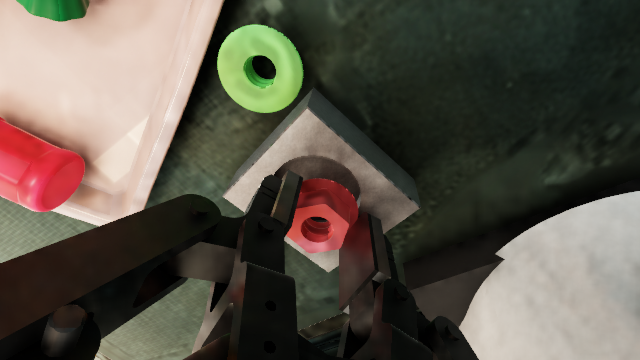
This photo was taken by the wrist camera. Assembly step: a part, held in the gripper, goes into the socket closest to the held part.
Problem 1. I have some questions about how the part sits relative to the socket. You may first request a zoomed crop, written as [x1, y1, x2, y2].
[200, 110, 390, 300]
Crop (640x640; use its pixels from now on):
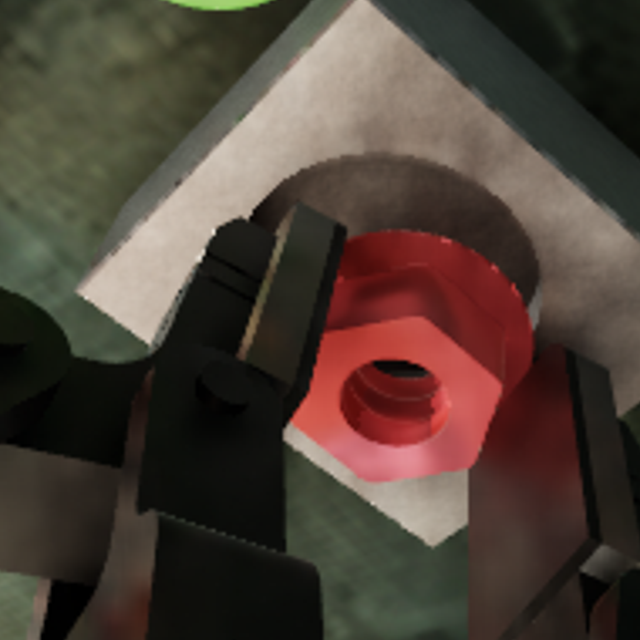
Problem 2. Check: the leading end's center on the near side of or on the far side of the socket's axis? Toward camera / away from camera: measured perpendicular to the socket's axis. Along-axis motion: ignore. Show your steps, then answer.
Leading end at (404, 339), socket at (386, 289)
Gap along the axis ≈ 1.0 mm
Pushed straight in, it lands at (404, 335)
Its miss has a component of 42.0 px to the far side
Scale that way ≈ 6.31 px/mm
Offset = 42.0 / 6.31 = 6.7 mm
Answer: far side
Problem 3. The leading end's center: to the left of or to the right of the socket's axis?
right
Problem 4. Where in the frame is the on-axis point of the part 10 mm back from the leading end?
(396, 387)
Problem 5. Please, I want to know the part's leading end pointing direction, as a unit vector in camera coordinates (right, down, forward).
[0.09, -0.51, 0.86]
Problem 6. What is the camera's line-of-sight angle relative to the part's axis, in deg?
36 degrees
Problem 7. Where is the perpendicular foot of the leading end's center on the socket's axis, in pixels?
(385, 293)
